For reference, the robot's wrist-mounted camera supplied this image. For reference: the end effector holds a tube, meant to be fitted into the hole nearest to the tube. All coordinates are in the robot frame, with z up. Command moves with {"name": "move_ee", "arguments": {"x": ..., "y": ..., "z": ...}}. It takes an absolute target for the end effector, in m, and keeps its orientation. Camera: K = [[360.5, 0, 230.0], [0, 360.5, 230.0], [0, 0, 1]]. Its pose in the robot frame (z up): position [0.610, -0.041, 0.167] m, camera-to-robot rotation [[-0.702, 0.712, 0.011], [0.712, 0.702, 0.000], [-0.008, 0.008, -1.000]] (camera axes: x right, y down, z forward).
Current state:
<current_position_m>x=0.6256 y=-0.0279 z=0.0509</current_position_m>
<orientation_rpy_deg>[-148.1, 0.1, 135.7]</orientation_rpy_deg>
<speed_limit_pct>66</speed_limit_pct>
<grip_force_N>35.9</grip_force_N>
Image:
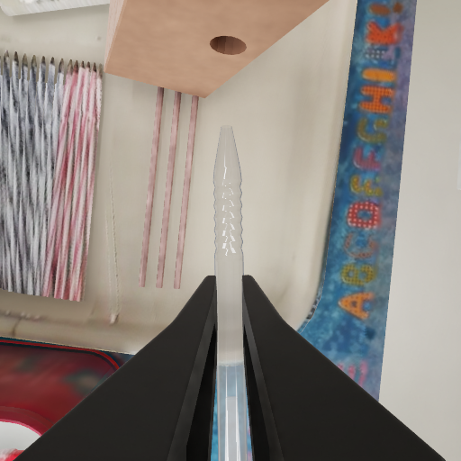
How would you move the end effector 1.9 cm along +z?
{"name": "move_ee", "arguments": {"x": 0.6256, "y": -0.0279, "z": 0.0699}}
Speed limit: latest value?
66%
